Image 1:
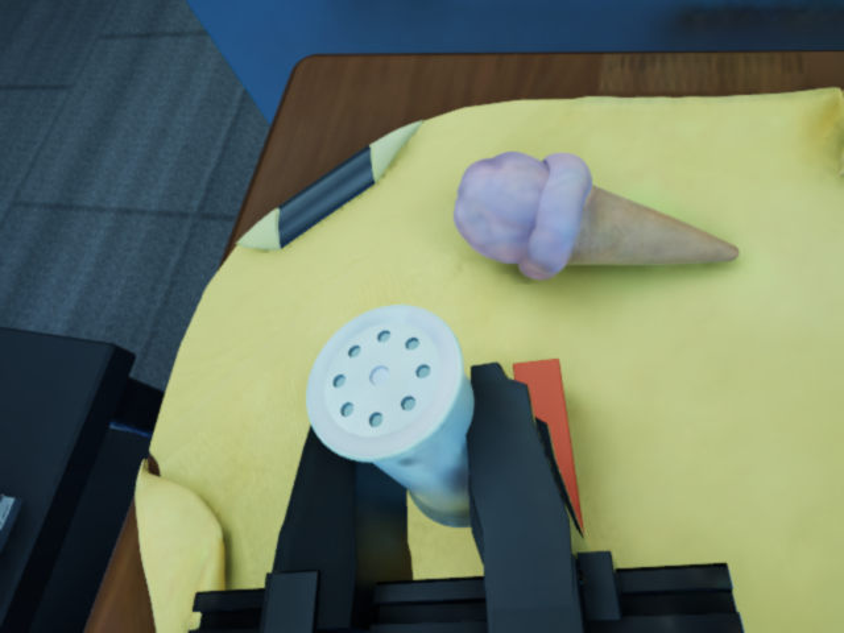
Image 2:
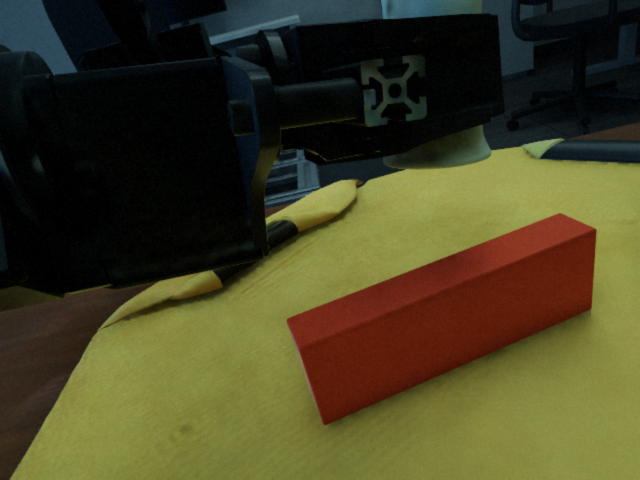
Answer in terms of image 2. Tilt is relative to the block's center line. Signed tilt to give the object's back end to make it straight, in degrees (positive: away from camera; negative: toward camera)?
-10°
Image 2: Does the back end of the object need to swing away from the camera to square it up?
No
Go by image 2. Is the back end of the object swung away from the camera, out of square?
Yes
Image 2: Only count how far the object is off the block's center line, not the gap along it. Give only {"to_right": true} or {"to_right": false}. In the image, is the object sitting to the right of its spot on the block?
{"to_right": true}
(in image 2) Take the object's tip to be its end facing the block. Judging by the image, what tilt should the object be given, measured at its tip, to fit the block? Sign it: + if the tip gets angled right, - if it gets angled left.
5°
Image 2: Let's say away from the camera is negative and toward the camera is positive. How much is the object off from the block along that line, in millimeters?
-23 mm
